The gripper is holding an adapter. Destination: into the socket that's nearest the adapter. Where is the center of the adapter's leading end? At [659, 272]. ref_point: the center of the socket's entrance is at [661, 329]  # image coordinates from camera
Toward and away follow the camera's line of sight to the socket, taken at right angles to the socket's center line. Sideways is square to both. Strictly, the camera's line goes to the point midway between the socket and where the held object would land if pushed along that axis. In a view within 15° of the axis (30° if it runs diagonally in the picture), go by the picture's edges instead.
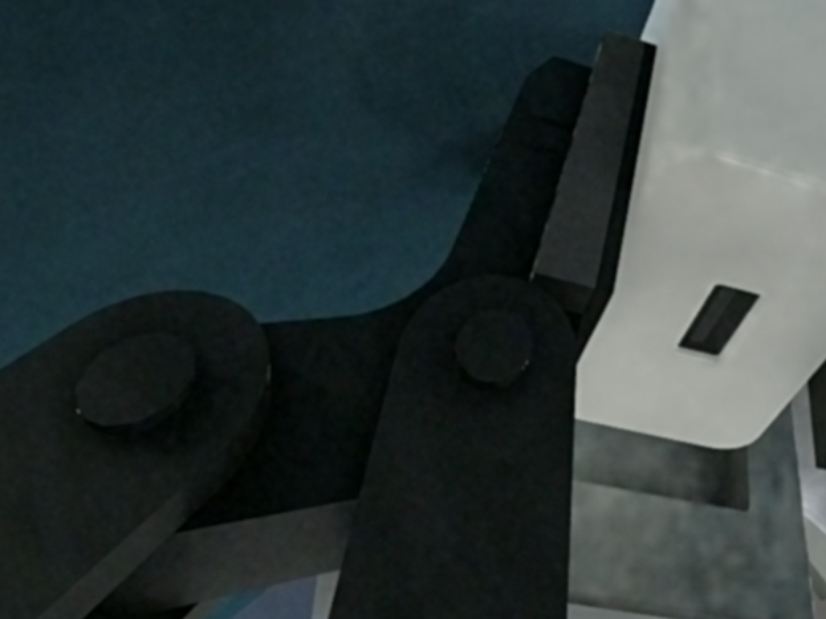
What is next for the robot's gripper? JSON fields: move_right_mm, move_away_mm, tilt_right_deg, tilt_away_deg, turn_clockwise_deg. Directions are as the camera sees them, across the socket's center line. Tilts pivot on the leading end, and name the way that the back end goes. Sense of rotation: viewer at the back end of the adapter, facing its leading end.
{"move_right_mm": 4.9, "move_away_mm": 5.5, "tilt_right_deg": -1, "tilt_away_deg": 1, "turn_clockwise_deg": 0}
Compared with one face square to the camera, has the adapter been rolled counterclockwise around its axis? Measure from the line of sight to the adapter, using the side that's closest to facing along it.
Yes
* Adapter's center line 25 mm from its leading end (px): [715, 169]
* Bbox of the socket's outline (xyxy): [544, 199, 750, 512]
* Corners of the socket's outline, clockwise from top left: [598, 199], [737, 236], [750, 512], [544, 474]
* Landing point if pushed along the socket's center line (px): [625, 339]
